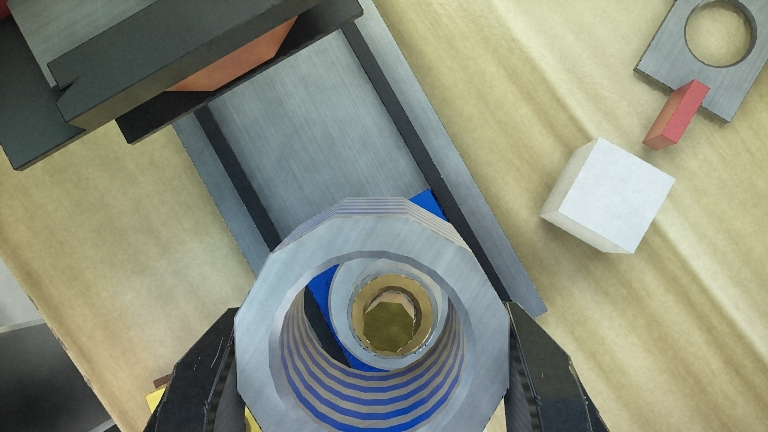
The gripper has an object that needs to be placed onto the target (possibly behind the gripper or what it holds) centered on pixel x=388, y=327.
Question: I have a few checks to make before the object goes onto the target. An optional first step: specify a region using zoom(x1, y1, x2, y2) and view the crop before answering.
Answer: zoom(230, 122, 540, 432)
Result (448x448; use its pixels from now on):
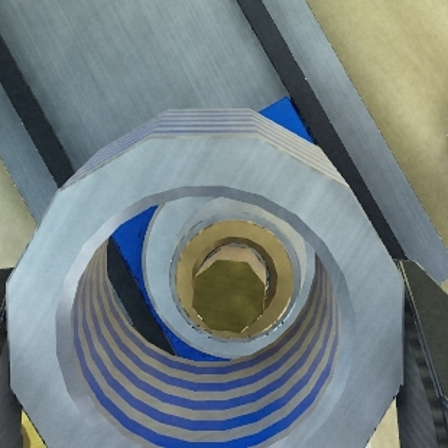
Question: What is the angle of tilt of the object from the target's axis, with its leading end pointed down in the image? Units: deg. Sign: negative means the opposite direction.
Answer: -7
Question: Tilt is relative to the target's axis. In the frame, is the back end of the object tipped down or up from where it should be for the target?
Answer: down
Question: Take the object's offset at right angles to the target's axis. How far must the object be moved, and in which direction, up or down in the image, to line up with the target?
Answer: 6.5 mm down
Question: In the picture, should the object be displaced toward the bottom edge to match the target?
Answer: Yes
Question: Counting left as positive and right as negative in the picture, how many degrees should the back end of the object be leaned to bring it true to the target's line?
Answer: 2°
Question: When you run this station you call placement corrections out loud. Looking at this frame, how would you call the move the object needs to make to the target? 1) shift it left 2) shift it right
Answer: 2
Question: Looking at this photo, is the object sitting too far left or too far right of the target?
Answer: It's sitting too far left.
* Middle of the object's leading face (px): [210, 258]
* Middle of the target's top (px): [228, 296]
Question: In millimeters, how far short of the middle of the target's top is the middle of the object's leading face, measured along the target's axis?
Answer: Unclear when looking along the axis: roughly 0 to 13 mm. A side view would settle it.
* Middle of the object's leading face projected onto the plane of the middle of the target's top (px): [212, 255]
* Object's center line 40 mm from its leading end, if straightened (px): [195, 283]
